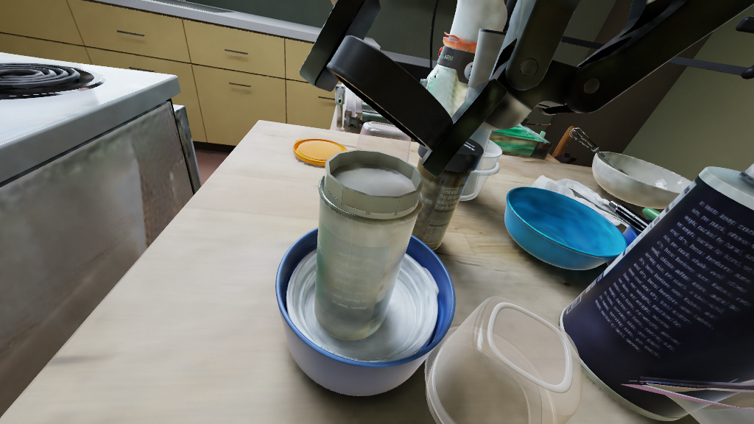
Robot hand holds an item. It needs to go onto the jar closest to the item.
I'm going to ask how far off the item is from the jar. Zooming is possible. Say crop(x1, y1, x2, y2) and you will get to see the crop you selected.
crop(280, 30, 490, 240)
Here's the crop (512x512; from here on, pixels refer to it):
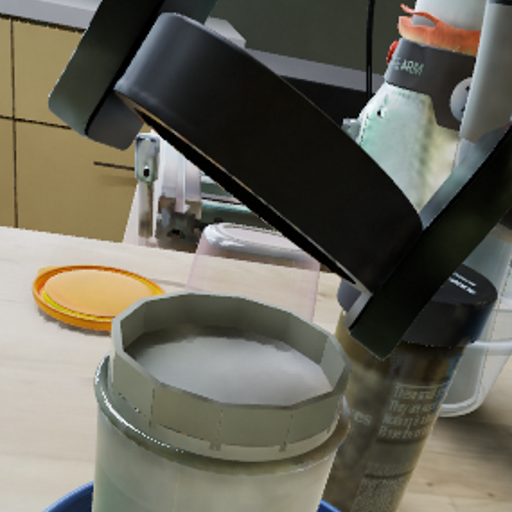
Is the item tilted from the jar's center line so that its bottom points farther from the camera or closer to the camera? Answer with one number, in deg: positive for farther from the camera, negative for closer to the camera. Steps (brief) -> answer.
If it were straight, the item would be seen about 75° from end-on
It's seen about 93° from end-on
Its upper end leans 93 - 75 = 18° farther from the camera, so its bottom points closer to the camera
Answer: -18
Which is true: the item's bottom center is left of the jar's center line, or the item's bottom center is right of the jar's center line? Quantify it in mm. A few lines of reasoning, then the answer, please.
Bottom at (248, 201), jar at (233, 342)
Gap along the axis ≈ 25.1 mm
Pushed straight on, it lands at (223, 342)
Its miss has a component of 9.7 px left
Scale that way ≈ 5.55 px/mm
Offset = 9.7 / 5.55 = 1.7 mm
Answer: 1.7 mm left
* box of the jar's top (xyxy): [111, 290, 350, 410]
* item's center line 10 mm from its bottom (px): (287, 145)
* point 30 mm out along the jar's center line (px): (265, 169)
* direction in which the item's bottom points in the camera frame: [-0.60, 0.76, 0.24]
